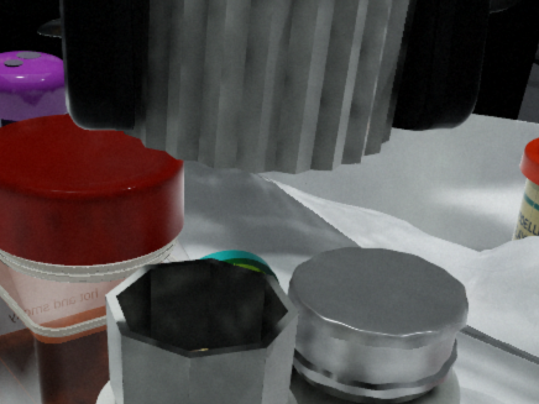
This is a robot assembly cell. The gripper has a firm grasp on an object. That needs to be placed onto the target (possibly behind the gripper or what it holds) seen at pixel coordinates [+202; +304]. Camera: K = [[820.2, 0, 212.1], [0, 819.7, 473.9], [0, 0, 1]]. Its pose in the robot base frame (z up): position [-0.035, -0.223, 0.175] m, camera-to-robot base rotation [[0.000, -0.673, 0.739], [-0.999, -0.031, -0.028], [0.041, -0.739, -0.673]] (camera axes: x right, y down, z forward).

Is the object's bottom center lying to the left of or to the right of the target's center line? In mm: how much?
right, 5 mm
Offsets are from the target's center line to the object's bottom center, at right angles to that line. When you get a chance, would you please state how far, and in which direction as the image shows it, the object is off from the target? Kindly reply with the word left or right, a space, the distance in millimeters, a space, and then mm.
right 5 mm
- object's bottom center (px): (250, 116)
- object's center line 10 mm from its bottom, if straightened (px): (257, 23)
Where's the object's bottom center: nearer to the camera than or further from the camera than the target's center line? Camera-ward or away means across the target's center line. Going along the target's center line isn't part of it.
nearer
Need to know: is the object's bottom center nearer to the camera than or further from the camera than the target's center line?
nearer
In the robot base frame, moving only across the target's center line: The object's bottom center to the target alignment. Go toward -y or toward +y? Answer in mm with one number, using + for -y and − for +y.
-5
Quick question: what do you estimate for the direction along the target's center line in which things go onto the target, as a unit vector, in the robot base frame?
[0.00, 0.00, -1.00]
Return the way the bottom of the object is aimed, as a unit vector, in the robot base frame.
[0.01, 0.03, -1.00]
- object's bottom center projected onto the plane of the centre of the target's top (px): (236, 312)
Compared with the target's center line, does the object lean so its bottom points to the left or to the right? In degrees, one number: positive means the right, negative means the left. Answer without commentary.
-2
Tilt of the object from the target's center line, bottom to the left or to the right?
left
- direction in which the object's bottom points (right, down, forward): [-0.07, 0.73, 0.68]
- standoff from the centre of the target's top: 27 mm
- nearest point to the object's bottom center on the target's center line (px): (209, 109)
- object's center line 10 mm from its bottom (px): (259, 24)
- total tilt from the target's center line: 2°
